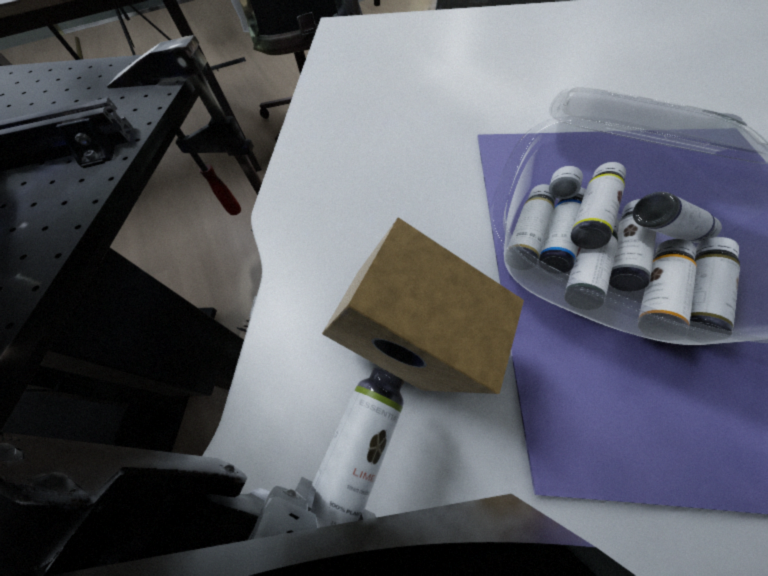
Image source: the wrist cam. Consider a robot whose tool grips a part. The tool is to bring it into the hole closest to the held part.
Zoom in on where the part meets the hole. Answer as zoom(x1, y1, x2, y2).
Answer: zoom(220, 270, 490, 540)
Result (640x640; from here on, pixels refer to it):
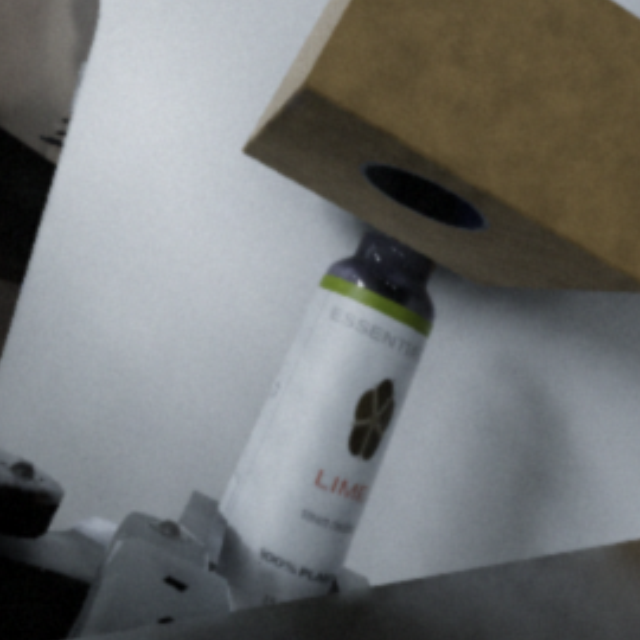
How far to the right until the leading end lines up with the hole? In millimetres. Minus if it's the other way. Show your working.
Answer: Leading end at (399, 249), hole at (422, 198)
Gap along the axis ≈ 11.2 mm
Pushed straight in, it lands at (421, 200)
Its miss has a component of 0.8 px to the left
Scale that way ≈ 4.83 px/mm
Offset = 0.8 / 4.83 = 0.2 mm
Answer: 0.2
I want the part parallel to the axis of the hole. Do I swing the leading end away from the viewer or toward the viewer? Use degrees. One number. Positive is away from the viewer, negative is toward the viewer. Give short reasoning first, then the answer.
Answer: If it were straight, the part would be seen about 80° from end-on
It's seen about 81° from end-on
Its rear end leans 81 - 80 = 1° away from the viewer, so its leading end points toward the viewer
Answer: 1
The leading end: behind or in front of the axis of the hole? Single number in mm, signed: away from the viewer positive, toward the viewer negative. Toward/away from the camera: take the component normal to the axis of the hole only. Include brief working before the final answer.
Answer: Leading end at (399, 249), hole at (422, 198)
Gap along the axis ≈ 11.2 mm
Pushed straight in, it lands at (421, 200)
Its miss has a component of 2.6 px away from the viewer
Scale that way ≈ 1.23 px/mm
Offset = 2.6 / 1.23 = 2.1 mm
Answer: 2.1
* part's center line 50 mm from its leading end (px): (286, 521)
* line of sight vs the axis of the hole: 75 degrees
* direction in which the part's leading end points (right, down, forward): [0.40, -0.82, 0.41]
